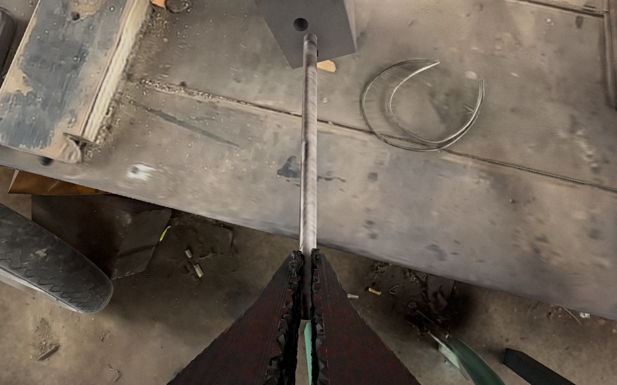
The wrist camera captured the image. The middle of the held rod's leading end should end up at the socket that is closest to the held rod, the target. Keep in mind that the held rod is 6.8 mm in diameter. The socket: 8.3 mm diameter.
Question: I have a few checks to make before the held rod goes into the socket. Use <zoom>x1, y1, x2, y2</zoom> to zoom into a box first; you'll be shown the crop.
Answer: <zoom>240, 0, 370, 130</zoom>
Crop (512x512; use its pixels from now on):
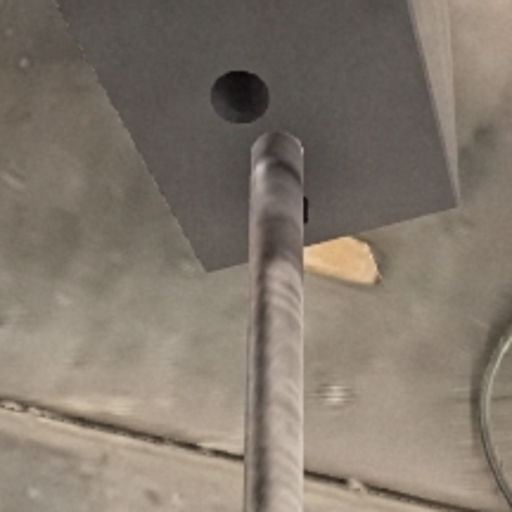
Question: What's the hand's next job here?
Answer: Move the held rod 5.2 mm left and 4.8 mm away from the camera. Then guide it straight in.
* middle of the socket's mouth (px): x=239, y=97
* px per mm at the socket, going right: 7.2
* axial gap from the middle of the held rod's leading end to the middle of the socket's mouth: 15.2 mm
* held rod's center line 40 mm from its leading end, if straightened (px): x=274, y=416
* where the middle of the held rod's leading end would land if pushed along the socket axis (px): x=278, y=66
